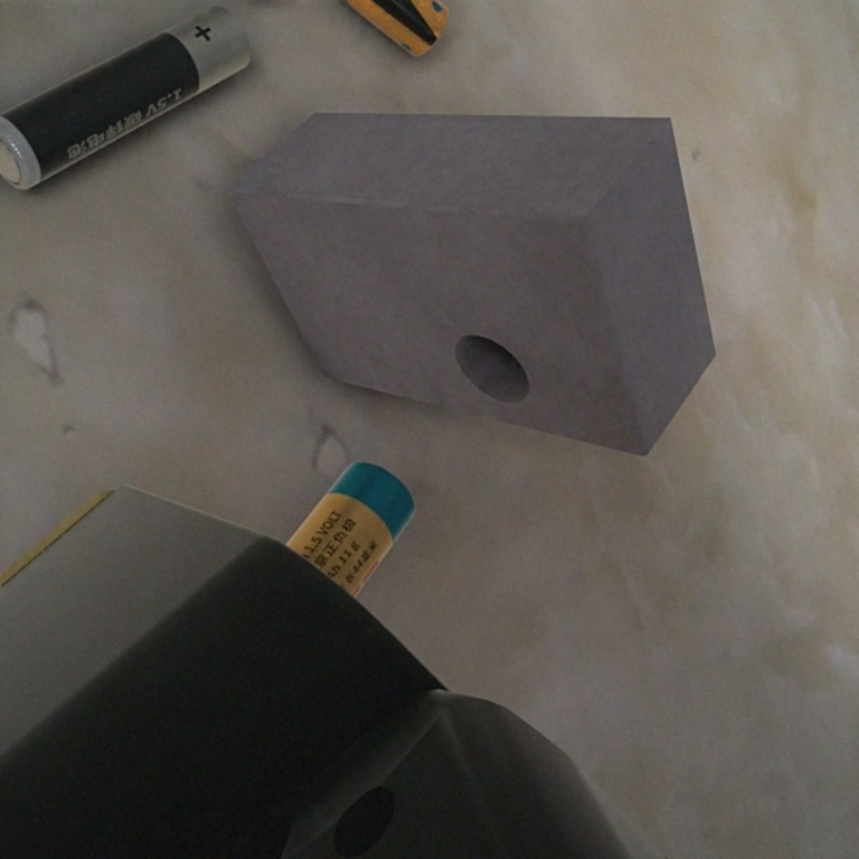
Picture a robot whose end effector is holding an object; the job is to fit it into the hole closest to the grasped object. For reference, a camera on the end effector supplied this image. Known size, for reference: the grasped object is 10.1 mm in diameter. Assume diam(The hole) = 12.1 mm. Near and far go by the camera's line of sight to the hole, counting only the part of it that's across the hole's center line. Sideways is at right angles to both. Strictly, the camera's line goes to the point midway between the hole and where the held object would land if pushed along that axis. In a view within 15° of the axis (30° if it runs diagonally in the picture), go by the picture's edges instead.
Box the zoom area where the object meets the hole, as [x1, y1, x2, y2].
[170, 240, 590, 660]
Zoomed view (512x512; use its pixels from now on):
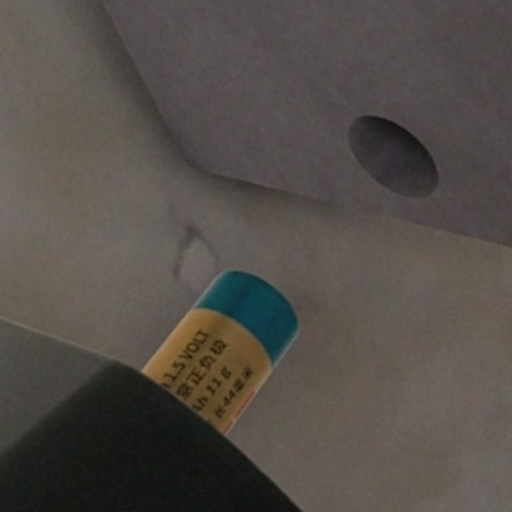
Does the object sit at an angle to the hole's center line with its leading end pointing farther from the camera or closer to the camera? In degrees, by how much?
farther, 5°
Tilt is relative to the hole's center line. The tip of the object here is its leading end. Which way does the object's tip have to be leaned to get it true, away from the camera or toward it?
Toward
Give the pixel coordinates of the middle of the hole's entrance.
(392, 157)
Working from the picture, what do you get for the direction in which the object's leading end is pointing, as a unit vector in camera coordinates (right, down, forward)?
[0.50, -0.67, 0.55]
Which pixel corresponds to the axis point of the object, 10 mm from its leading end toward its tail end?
(206, 372)
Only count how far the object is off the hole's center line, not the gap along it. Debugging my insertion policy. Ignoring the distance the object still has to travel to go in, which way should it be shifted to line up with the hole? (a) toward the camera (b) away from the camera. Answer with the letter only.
b
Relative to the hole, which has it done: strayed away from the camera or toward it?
toward
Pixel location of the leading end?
(261, 300)
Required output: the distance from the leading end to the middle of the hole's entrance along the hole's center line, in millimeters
25 mm
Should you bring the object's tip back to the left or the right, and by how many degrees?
The right, 3°
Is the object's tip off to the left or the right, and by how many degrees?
The left, 3°
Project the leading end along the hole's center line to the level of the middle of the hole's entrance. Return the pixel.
(394, 143)
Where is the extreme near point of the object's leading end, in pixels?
(277, 281)
